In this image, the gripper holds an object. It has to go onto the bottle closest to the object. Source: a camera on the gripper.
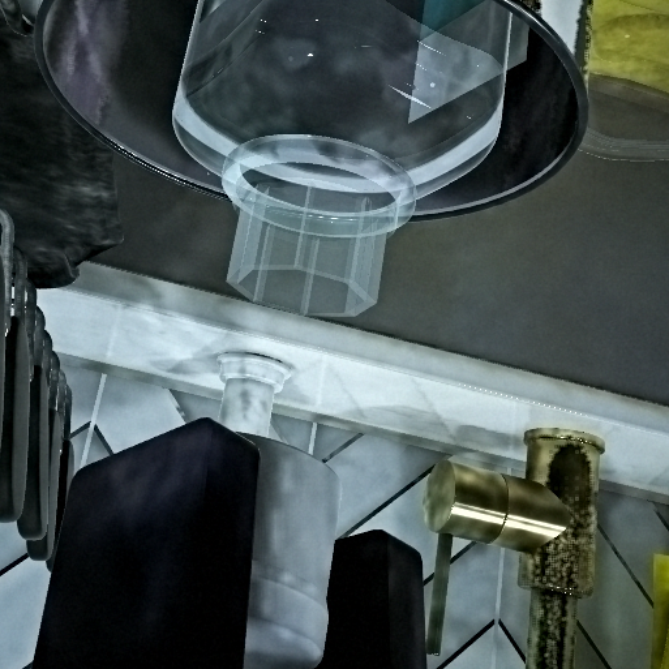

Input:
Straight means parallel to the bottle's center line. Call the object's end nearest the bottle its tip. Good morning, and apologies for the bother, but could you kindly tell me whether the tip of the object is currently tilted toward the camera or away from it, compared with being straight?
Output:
Away
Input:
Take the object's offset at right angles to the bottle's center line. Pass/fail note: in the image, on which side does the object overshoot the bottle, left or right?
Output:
Left
